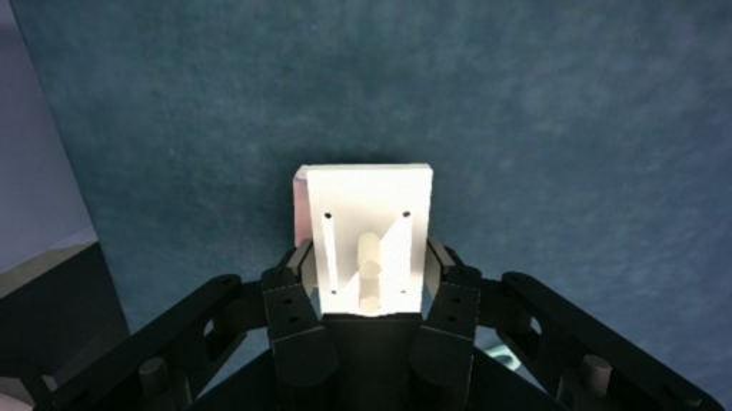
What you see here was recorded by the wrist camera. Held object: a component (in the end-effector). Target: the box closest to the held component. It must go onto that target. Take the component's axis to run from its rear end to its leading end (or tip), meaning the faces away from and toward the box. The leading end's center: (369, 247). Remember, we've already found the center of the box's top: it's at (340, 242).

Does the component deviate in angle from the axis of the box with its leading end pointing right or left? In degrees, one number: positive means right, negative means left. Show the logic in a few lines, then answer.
Leading end at (369, 247)
30 mm back along its center line: (370, 282)
If it were straight, that would be at (370, 283)
The difference has a component of 0.5 px right
At about 2.12 px/mm, that's 0.5 / 2.12 = 0.2 mm
Its rear end leans asin(0.2 / 30) = 0° that way
Answer: 0

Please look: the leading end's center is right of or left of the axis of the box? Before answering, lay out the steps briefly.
Leading end at (369, 247), box at (340, 242)
Gap along the axis ≈ 2.3 mm
Pushed straight on, it lands at (369, 245)
Its miss has a component of 30.1 px right
Scale that way ≈ 1.73 px/mm
Offset = 30.1 / 1.73 = 17.4 mm
Answer: right

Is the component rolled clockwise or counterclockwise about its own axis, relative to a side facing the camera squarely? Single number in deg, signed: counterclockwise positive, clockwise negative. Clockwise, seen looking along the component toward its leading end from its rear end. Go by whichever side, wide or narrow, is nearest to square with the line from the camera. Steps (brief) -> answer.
Across its leading end, its midline runs from (318, 248) to (421, 247)
Square to the camera, that would run from (318, 248) to (421, 247)
So it's rolled about 0°
Answer: 0

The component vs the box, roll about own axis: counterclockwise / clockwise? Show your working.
Across its leading end, its midline runs from (318, 248) to (421, 247)
Matched to the box, that would run from (318, 244) to (421, 251)
So it's rolled about 6° counterclockwise
Answer: counterclockwise

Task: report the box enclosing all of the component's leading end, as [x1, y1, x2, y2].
[309, 163, 428, 313]

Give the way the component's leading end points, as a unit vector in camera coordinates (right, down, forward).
[0.00, -0.41, 0.91]

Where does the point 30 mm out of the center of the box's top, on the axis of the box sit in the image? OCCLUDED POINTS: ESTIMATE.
(333, 276)
